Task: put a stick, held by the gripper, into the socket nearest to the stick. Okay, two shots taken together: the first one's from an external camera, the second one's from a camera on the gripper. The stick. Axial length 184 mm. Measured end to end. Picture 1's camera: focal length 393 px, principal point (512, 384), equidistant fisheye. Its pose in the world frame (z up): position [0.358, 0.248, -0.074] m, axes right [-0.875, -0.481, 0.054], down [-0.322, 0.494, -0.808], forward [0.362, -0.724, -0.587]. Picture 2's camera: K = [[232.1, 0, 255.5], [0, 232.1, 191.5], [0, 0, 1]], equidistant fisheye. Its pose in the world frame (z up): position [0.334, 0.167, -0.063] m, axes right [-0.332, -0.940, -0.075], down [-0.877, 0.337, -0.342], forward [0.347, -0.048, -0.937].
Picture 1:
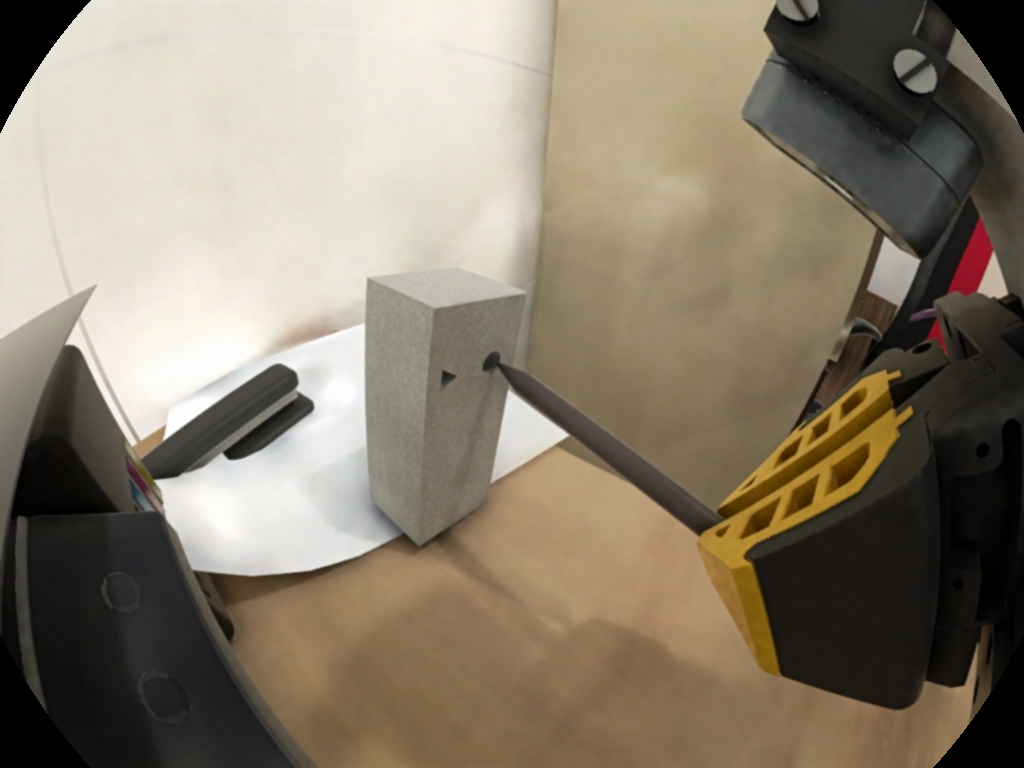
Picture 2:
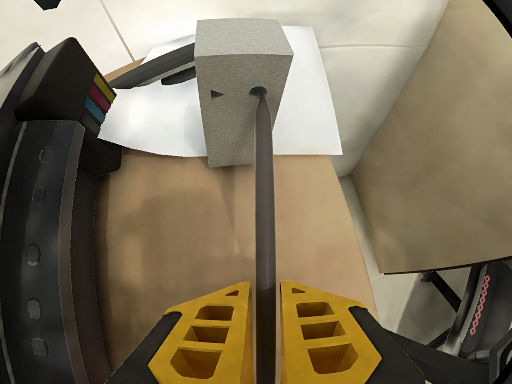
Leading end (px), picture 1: (496, 362)
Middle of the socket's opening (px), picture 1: (491, 363)
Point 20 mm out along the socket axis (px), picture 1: (534, 386)
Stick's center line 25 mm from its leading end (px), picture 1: (543, 398)
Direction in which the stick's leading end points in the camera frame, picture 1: [-0.66, -0.52, 0.55]
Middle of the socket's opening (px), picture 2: (257, 92)
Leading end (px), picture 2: (262, 93)
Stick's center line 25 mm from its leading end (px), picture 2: (263, 132)
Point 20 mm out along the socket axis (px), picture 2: (263, 121)
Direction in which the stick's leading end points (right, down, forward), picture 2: [-0.01, -0.96, 0.29]
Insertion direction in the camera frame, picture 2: [-0.14, -0.93, 0.35]
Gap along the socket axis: 0.2 mm
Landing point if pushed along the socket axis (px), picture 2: (262, 93)
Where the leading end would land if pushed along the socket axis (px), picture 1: (495, 362)

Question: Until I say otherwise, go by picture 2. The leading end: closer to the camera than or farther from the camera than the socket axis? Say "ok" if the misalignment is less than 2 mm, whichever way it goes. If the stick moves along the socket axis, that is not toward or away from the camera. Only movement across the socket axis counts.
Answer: ok

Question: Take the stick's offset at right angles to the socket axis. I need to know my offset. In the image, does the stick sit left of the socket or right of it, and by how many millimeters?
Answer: Right of it, 2.3 mm

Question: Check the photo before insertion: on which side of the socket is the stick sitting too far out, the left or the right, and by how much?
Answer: The right, 2.3 mm

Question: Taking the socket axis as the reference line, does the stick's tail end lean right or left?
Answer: Left

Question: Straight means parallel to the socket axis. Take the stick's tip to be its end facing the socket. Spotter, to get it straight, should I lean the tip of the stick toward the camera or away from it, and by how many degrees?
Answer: Away from the camera, 3°

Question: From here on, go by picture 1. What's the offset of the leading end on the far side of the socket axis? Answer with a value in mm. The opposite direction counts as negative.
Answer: 2.1
